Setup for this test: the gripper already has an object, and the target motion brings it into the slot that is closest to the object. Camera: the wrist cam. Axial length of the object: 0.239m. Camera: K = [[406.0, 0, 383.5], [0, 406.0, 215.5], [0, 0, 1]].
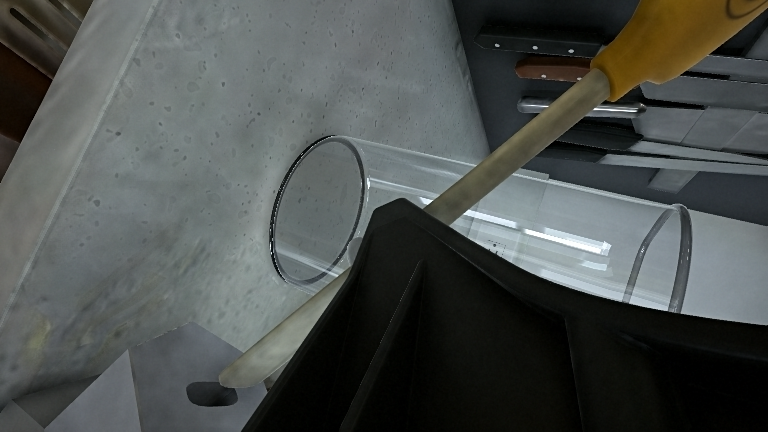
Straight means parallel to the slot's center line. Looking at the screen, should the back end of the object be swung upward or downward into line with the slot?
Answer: upward

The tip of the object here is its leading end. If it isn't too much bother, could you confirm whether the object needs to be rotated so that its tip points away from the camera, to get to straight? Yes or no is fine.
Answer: No

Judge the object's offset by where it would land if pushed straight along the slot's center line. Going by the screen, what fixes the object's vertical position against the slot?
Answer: Bring it higher

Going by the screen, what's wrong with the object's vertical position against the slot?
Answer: It's low

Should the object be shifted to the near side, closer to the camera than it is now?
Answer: Yes

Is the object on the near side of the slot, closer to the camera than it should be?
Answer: No

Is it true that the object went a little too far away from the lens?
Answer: Yes
